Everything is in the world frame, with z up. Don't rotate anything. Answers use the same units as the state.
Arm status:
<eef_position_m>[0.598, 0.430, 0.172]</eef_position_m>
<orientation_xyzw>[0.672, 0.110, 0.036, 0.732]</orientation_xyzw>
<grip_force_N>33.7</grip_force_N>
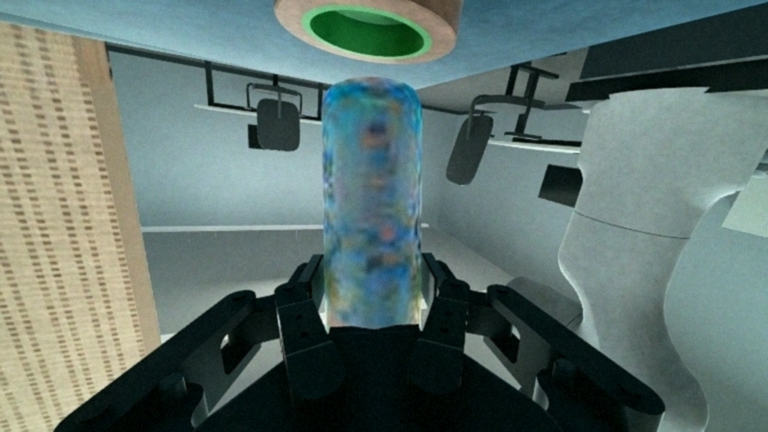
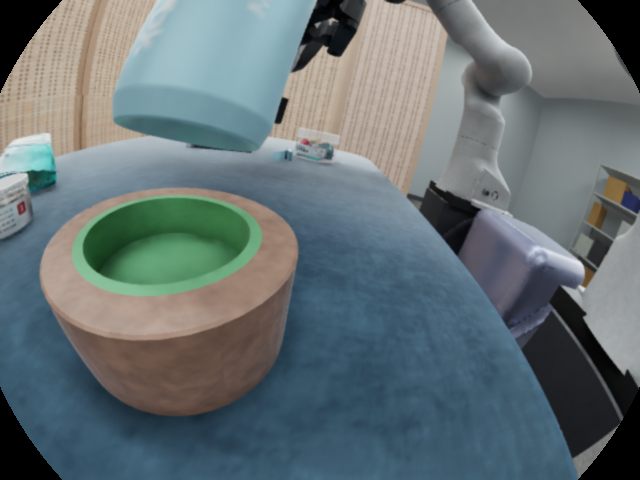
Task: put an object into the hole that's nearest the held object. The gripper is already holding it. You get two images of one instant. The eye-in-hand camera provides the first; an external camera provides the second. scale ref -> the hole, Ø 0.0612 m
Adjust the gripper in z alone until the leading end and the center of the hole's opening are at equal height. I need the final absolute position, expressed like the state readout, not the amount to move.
[0.598, 0.430, 0.141]

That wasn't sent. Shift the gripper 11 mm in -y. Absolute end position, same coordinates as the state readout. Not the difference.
[0.598, 0.419, 0.172]
